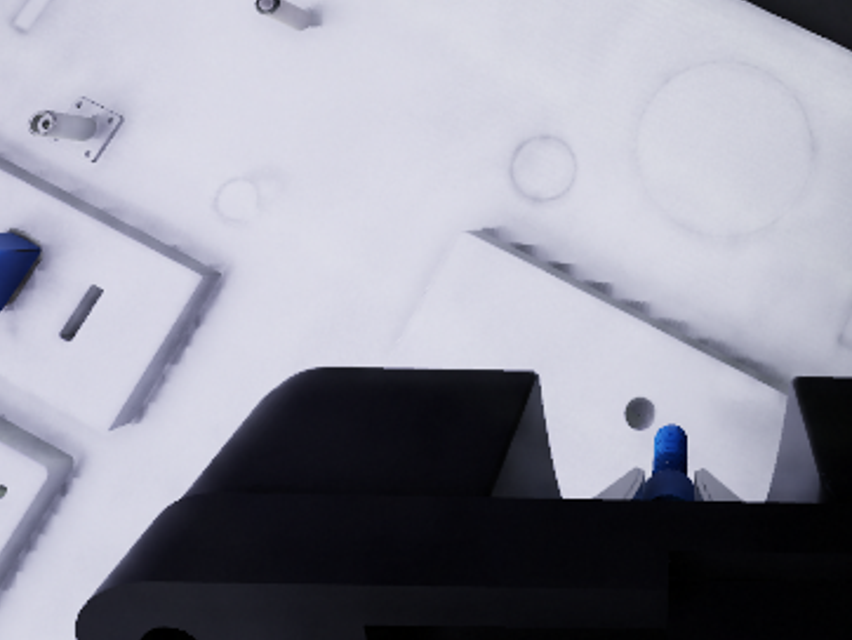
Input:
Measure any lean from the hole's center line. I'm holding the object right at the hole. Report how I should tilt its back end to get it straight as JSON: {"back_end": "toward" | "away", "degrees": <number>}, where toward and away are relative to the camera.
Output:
{"back_end": "toward", "degrees": 16}
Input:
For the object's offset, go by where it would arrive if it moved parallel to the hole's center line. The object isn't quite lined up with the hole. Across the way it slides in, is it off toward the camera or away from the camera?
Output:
toward
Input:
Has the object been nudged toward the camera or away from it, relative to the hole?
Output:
Toward it
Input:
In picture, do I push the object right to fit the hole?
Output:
No
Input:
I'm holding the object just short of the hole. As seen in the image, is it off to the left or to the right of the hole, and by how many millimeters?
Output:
To the right, 8.8 mm
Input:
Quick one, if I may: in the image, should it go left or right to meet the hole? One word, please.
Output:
left
